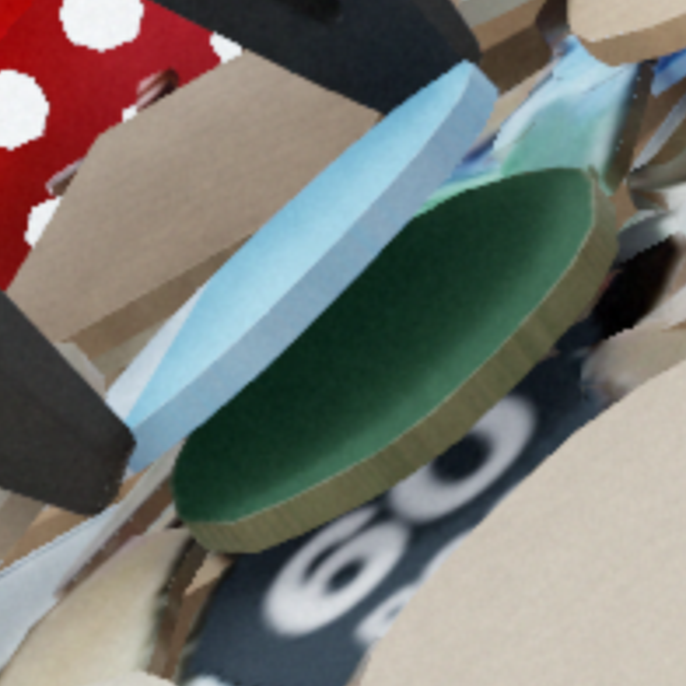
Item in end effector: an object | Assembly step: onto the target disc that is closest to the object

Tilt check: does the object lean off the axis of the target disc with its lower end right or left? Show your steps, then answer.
Lower end at (292, 289)
10 mm back along its center line: (221, 216)
If it were straight, that would be at (231, 212)
The difference has a component of 9.9 px left
At about 10.29 px/mm, that's 9.9 / 10.29 = 1.0 mm
Its tail end leans asin(1.0 / 10) = 6° that way, so its lower end points right
Final answer: Right
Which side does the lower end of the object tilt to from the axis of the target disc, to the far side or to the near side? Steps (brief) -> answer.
If it were straight, the object would be seen about 73° from end-on
It's seen about 83° from end-on
Its tail end leans 83 - 73 = 10° to the far side, so its lower end points to the near side
Final answer: Near side
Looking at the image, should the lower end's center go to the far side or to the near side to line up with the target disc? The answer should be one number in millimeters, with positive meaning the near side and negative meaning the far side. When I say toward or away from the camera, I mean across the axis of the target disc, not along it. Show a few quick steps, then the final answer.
Lower end at (292, 289), target disc at (373, 343)
Gap along the axis ≈ 6.6 mm
Pushed straight on, it lands at (333, 339)
Its miss has a component of 28.5 px to the far side
Scale that way ≈ 3.15 px/mm
Offset = 28.5 / 3.15 = 9.0 mm
Final answer: 9.0
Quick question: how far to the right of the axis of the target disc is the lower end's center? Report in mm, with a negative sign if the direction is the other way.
-2.8
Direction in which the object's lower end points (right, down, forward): [0.69, 0.71, 0.15]
